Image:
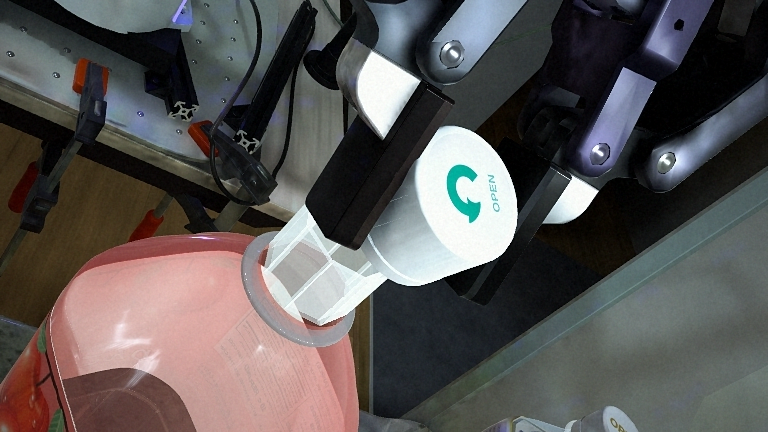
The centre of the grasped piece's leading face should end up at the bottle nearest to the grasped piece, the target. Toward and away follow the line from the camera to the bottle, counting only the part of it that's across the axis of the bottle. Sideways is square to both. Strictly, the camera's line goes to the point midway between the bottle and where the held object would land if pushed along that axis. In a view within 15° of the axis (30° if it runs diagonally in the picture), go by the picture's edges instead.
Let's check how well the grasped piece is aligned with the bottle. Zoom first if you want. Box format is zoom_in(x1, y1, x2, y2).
zoom_in(230, 50, 540, 360)
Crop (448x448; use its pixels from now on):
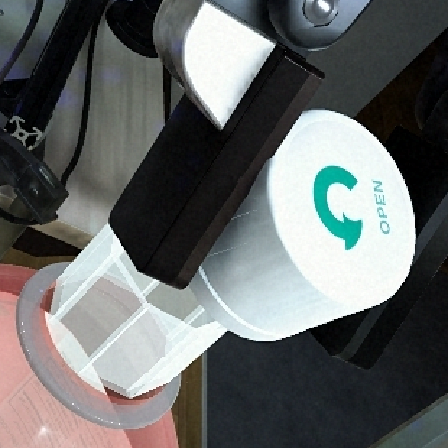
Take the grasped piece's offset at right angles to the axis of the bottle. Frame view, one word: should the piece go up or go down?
up
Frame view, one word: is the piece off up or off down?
down
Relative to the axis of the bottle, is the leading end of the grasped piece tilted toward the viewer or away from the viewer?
away
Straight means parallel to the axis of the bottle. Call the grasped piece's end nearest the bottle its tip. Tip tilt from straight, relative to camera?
16° away from the camera.
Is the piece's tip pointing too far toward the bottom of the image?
No
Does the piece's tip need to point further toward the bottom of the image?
Yes
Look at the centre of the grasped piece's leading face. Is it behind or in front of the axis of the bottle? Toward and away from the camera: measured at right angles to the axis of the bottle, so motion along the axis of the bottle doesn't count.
behind
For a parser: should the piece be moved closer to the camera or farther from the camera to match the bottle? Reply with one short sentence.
It should be moved closer to the camera.
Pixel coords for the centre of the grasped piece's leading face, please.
[250, 246]
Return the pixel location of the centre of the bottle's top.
[177, 266]
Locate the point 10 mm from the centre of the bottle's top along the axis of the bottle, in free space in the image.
[214, 231]
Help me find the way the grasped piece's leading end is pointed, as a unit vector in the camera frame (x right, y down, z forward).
[-0.60, 0.27, 0.75]
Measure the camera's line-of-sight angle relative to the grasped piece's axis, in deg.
43 degrees
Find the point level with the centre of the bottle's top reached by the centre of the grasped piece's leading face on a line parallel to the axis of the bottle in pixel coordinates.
[219, 275]
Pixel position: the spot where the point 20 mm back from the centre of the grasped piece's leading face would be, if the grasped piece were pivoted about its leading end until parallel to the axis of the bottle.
[331, 171]
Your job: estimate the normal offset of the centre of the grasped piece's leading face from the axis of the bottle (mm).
9 mm
